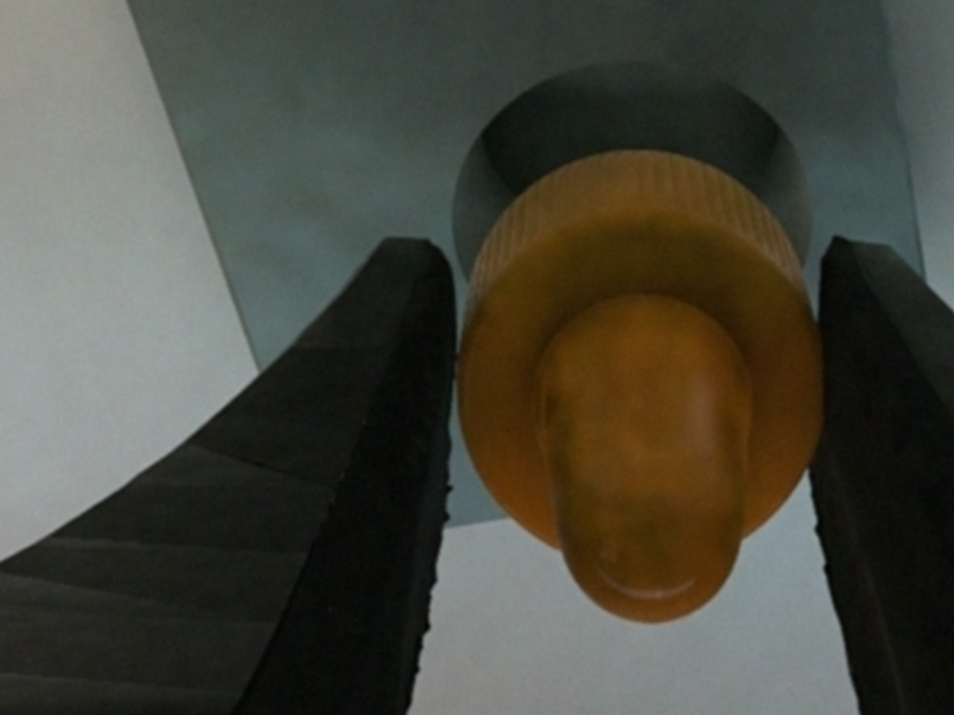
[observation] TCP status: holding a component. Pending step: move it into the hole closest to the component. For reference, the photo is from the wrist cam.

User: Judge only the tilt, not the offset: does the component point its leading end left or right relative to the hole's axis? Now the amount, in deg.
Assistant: 1° left

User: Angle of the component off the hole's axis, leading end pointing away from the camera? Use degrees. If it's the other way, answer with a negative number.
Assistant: 15

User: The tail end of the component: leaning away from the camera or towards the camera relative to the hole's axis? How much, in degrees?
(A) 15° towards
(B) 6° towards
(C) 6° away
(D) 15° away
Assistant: A

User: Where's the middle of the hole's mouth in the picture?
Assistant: (632,225)

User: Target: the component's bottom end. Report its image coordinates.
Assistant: (636,314)

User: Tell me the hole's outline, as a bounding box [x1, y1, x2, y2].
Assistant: [451, 59, 812, 375]

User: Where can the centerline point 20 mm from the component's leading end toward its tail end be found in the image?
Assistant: (642,398)

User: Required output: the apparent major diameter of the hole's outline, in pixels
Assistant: 360

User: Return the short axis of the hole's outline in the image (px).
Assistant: 314

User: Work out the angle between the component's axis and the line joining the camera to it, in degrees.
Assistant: 19

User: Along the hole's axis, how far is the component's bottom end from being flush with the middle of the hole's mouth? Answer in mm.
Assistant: 16.2 mm

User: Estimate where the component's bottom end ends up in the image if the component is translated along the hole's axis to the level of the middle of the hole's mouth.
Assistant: (634,225)

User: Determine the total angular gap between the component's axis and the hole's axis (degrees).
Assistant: 15
